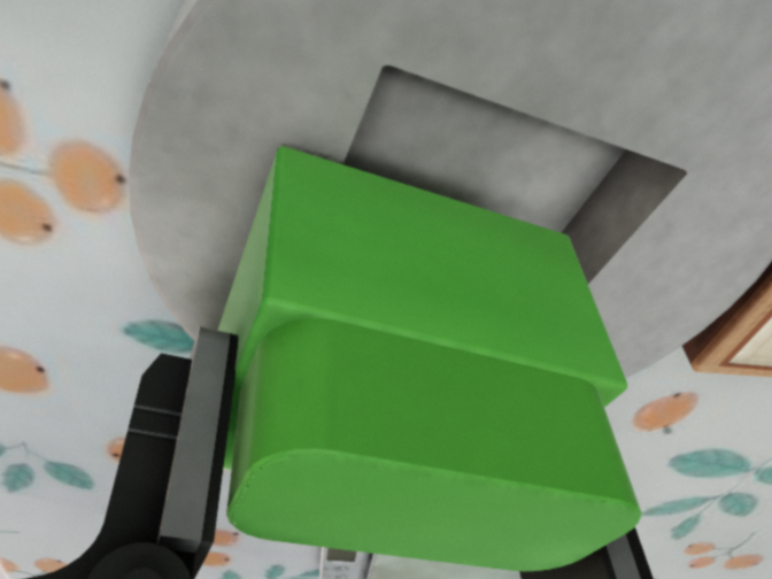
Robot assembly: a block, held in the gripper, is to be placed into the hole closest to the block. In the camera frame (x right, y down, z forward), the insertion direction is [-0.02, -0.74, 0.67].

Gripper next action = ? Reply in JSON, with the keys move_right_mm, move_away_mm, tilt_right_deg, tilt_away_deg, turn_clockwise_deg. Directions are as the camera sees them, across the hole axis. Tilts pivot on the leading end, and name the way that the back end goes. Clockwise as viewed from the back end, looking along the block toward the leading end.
{"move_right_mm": 21.4, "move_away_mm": -7.0, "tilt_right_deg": 0, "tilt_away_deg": -1, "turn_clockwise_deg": -1}
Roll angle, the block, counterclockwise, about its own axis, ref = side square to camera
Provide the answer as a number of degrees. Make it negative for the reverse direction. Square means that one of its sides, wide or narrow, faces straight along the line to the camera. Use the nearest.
-25
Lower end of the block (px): (372, 299)
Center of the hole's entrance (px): (463, 250)
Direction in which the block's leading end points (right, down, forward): [-0.02, -0.75, 0.66]
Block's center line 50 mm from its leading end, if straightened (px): (385, 506)
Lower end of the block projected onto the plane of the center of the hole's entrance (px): (372, 287)
